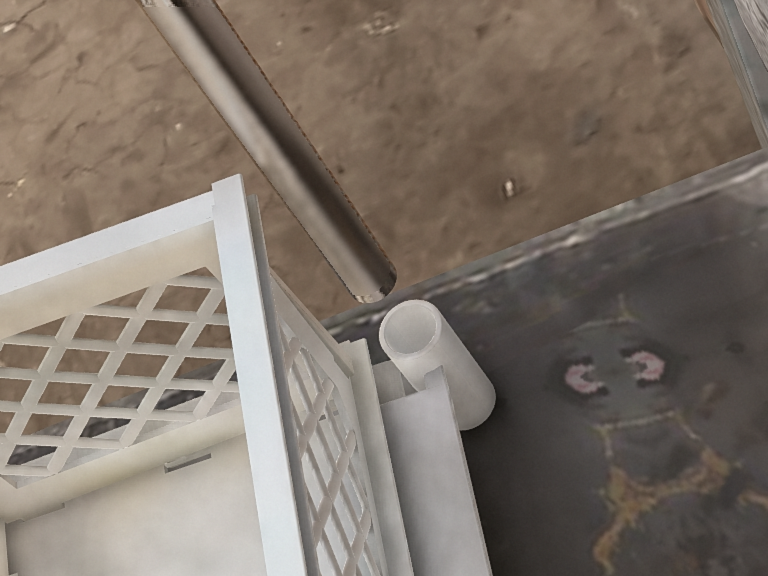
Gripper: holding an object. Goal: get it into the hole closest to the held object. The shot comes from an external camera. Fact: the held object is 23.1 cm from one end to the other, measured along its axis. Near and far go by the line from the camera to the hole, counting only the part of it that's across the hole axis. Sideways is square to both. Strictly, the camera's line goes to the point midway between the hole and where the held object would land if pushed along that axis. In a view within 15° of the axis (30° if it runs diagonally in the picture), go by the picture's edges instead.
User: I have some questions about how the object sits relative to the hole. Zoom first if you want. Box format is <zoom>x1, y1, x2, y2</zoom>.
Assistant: <zoom>280, 150, 530, 400</zoom>
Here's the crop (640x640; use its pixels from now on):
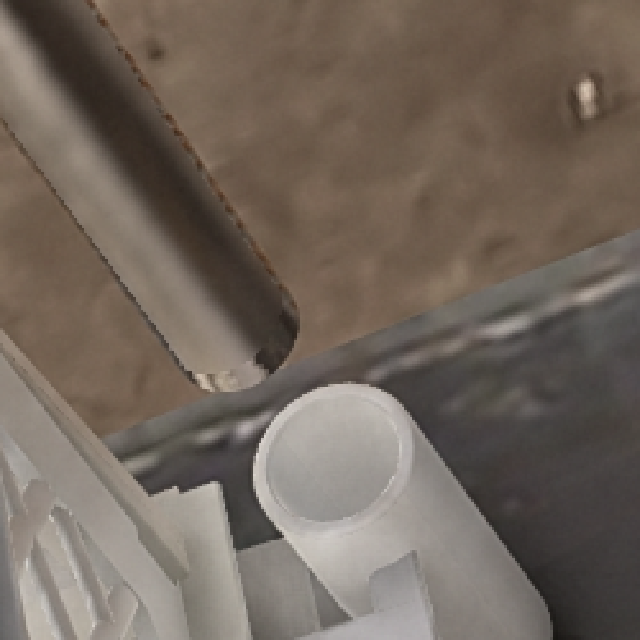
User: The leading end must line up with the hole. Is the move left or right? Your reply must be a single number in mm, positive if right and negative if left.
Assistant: 0.1
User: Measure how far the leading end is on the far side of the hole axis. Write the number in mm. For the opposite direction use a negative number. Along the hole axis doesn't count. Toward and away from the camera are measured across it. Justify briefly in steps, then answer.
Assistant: Leading end at (235, 331), hole at (332, 458)
Gap along the axis ≈ 19.3 mm
Pushed straight in, it lands at (293, 407)
Its miss has a component of 64.8 px to the far side
Scale that way ≈ 7.05 px/mm
Offset = 64.8 / 7.05 = 9.2 mm
=> 9.2
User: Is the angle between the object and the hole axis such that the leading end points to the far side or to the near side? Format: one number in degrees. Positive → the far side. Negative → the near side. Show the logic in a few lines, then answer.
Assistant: If it were straight, the object would be seen about 36° from end-on
It's seen about 34° from end-on
Its tail end leans 36 - 34 = 2° to the near side, so its leading end points to the far side
=> 2
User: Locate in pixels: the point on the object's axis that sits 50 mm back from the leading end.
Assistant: (85, 118)
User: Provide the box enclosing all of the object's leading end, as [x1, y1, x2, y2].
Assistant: [171, 271, 299, 391]
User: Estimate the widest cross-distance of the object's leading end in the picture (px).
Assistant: 135 px
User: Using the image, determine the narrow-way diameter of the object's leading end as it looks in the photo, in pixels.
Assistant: 112 px
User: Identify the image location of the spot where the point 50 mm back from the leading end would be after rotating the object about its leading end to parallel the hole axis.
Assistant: (70, 116)
